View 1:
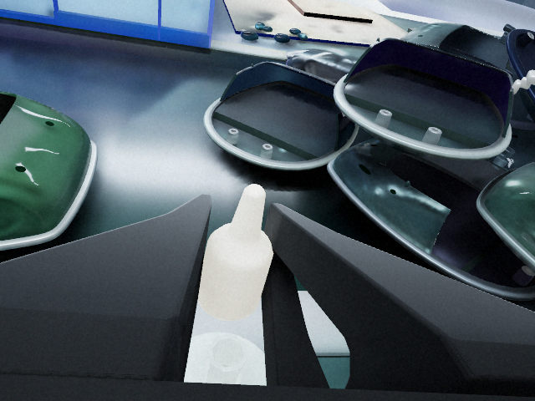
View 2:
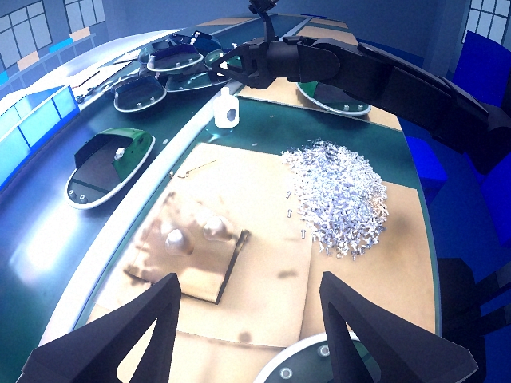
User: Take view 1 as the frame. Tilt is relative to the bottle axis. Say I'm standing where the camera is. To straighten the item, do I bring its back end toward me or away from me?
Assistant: Toward
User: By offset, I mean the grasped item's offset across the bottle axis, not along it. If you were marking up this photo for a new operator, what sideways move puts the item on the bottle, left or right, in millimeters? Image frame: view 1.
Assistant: Right, 3.4 mm
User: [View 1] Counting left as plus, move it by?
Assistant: -3.4 mm
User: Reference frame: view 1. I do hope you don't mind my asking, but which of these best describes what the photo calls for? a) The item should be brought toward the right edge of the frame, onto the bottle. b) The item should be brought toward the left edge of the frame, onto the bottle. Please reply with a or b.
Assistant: a
